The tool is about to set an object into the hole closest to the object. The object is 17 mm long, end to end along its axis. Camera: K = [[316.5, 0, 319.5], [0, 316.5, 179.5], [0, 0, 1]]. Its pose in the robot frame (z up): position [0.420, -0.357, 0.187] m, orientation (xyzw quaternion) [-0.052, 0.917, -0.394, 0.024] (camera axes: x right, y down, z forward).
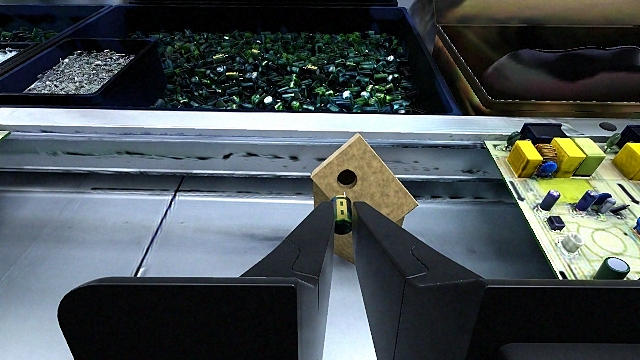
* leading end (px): x=340, y=195
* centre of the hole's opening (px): x=347, y=179
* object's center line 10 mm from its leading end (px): x=341, y=213
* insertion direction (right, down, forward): [0.04, -0.20, 0.98]
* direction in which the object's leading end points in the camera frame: [0.01, -0.61, 0.79]

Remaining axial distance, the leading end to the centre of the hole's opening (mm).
Unclear when looking along the axis: roughly 22 to 39 mm. A side view would help.
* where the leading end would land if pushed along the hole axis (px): x=339, y=180

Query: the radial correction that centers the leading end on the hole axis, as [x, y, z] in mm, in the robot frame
[-4.0, -0.5, 0.3]

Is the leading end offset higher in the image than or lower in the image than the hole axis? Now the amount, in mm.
0 mm

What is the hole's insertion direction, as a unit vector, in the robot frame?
[0.06, -0.85, -0.53]

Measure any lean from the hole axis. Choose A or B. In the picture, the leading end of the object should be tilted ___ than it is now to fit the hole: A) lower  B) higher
A
